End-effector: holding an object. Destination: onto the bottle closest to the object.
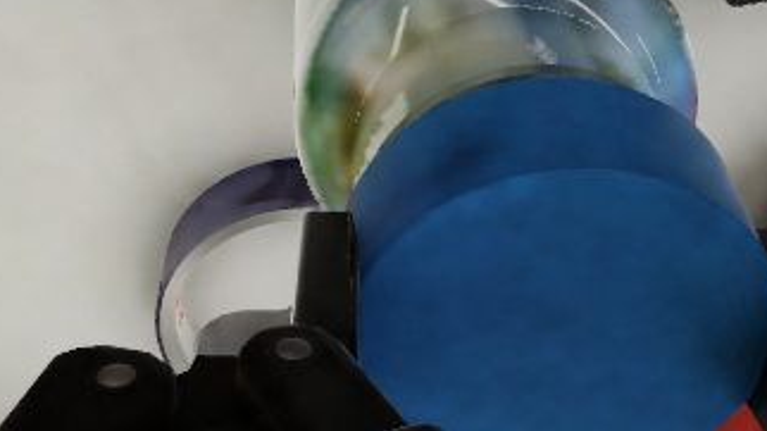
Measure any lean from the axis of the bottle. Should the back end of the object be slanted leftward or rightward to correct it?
It should be slanted rightward.
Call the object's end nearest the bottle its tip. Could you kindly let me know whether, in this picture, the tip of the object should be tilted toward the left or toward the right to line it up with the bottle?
The tip should be tilted toward the left.
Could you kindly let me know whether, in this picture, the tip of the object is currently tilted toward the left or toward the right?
The tip is tilted toward the right.
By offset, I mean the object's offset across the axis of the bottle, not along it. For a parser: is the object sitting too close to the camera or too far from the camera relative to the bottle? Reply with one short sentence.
It is too far from the camera.
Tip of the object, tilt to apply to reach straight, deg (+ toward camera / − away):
-3°
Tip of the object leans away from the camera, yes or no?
No
